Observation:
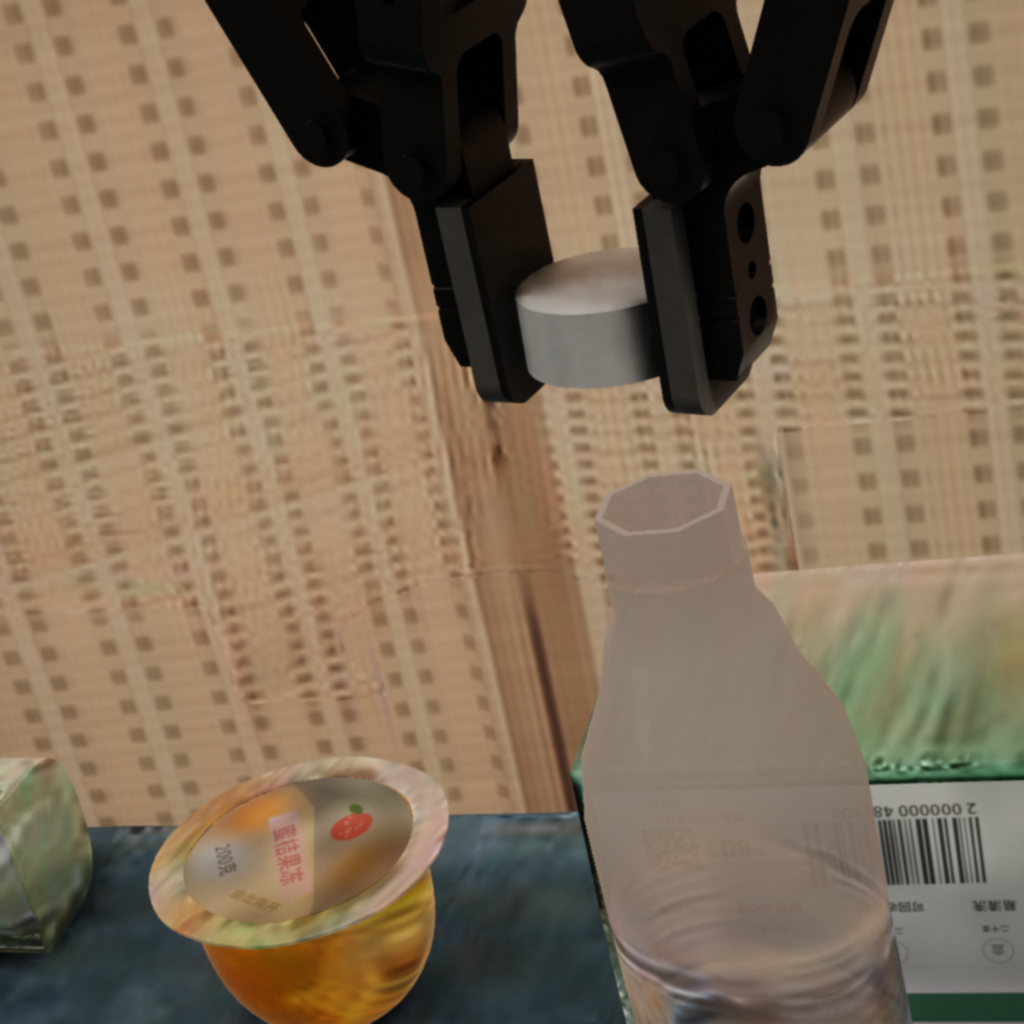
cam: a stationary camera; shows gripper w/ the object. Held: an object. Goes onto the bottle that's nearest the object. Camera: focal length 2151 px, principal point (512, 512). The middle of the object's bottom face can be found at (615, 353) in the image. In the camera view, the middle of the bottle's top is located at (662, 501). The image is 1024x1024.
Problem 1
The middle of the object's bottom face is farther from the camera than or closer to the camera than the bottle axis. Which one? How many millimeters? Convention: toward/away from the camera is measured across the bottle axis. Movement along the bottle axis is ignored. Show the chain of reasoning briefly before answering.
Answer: Bottom at (615, 353), bottle at (662, 501)
Gap along the axis ≈ 29.8 mm
Pushed straight on, it lands at (648, 507)
Its miss has a component of 2.1 px closer to the camera
Scale that way ≈ 2.51 px/mm
Offset = 2.1 / 2.51 = 0.8 mm
Answer: closer, 0.8 mm
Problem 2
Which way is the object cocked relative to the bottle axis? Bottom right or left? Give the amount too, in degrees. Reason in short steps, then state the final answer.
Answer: Bottom at (615, 353)
10 mm back along its center line: (606, 298)
If it were straight, that would be at (604, 299)
The difference has a component of 3.0 px right
At about 5.96 px/mm, that's 3.0 / 5.96 = 0.5 mm
Its rear end leans asin(0.5 / 10) = 3° that way, so its bottom points left
Answer: left, 3°
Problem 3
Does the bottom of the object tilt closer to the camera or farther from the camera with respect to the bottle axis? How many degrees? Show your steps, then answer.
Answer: If it were straight, the object would be seen about 68° from end-on
It's seen about 69° from end-on
Its rear end leans 69 - 68 = 1° farther from the camera, so its bottom points closer to the camera
Answer: closer, 1°
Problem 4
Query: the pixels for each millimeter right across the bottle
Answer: 5.7
